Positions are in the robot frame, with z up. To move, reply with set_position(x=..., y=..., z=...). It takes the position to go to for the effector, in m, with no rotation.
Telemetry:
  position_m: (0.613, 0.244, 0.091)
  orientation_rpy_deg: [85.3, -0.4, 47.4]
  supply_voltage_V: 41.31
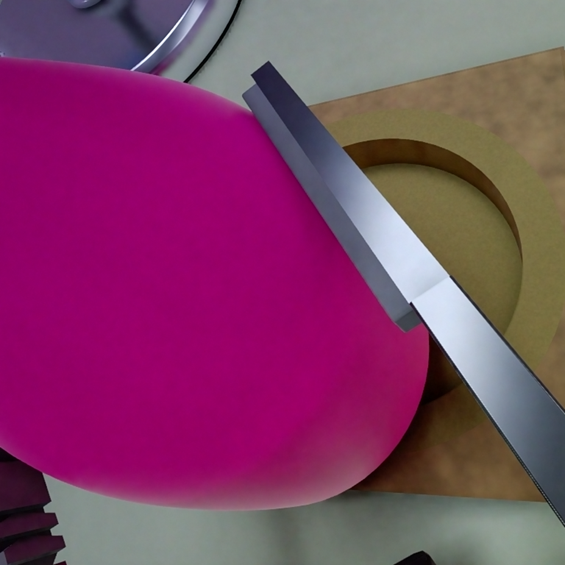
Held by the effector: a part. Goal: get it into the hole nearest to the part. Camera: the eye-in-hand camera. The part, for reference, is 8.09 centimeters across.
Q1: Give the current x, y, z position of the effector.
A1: (0.613, 0.244, 0.091)
